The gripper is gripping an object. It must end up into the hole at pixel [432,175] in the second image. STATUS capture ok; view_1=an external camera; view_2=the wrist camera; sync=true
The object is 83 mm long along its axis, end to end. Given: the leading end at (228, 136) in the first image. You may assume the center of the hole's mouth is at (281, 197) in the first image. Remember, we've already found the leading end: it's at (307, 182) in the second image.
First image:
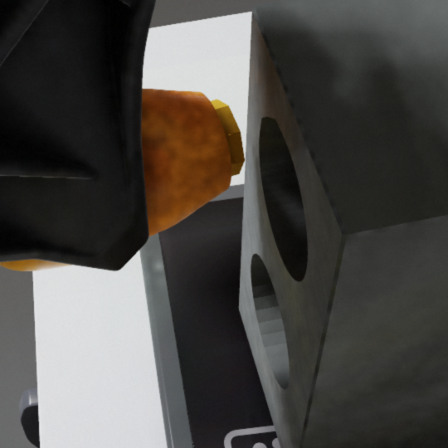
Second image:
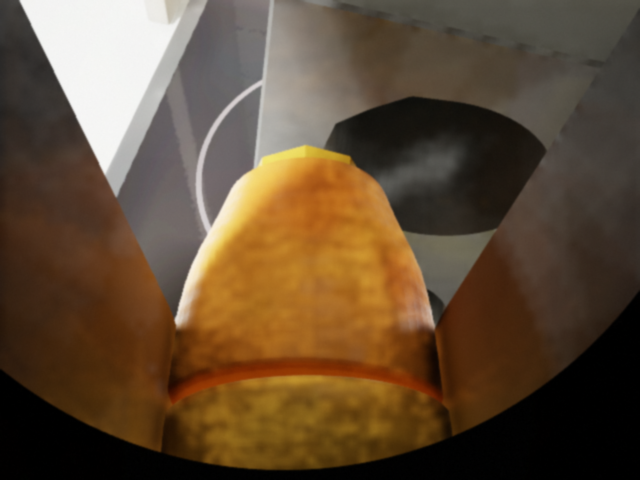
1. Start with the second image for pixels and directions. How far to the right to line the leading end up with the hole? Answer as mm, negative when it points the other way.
20.1
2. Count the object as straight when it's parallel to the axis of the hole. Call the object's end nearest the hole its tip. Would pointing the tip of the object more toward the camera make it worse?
No
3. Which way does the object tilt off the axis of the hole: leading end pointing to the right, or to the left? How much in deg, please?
left, 9 degrees
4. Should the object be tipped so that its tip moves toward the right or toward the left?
Its tip should move toward the right.
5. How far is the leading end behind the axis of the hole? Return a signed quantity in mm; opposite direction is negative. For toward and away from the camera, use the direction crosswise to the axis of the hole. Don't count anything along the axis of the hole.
-3.1
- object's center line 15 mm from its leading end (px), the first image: (170, 152)
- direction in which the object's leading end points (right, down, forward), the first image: [0.96, -0.27, 0.09]
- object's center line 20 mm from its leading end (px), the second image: (305, 292)
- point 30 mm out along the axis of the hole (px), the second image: (415, 341)
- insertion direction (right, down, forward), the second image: [0.16, -0.86, 0.49]
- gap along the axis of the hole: 7.0 mm
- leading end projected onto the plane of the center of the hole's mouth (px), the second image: (314, 147)
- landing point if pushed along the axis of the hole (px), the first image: (257, 130)
